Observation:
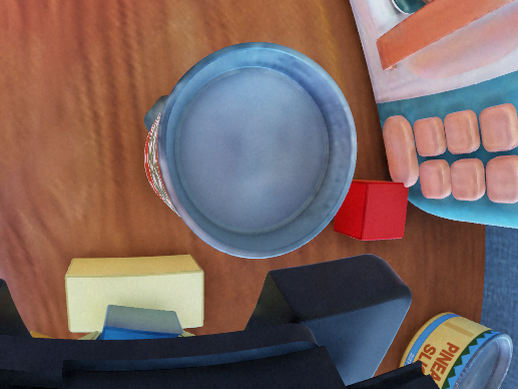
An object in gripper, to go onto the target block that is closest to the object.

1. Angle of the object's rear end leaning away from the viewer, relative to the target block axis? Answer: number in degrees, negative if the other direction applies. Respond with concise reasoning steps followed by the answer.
Leading end at (137, 338)
10 mm back along its center line: (138, 347)
If it were straight, that would be at (138, 349)
The difference has a component of 1.6 px toward the viewer
At about 2.05 px/mm, that's 1.6 / 2.05 = 0.8 mm
Its rear end leans asin(0.8 / 10) = 5° that way, so its leading end points away from the viewer
=> -5
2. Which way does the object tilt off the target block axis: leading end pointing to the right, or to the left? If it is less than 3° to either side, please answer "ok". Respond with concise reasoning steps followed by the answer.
Leading end at (137, 338)
10 mm back along its center line: (138, 347)
If it were straight, that would be at (138, 349)
The difference has a component of 0.4 px to the left
At about 2.5 px/mm, that's 0.4 / 2.5 = 0.2 mm
Its rear end leans asin(0.2 / 10) = 1° that way, so its leading end points to the right
=> ok
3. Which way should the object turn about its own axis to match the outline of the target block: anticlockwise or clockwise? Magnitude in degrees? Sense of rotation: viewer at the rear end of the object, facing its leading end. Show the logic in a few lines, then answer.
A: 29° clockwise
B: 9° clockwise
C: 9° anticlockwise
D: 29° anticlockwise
Across its leading end, its midline runs from (103, 334) to (171, 341)
Matched to the target block, that would run from (103, 339) to (172, 337)
So it's rolled about 9° clockwise
=> C
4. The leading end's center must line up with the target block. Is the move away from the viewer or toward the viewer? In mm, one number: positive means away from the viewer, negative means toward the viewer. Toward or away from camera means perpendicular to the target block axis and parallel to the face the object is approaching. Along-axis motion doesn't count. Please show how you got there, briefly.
Leading end at (137, 338), target block at (135, 304)
Gap along the axis ≈ 8.6 mm
Pushed straight on, it lands at (136, 330)
Its miss has a component of 26.4 px away from the viewer
Scale that way ≈ 1.97 px/mm
Offset = 26.4 / 1.97 = 13.4 mm
=> -13.4
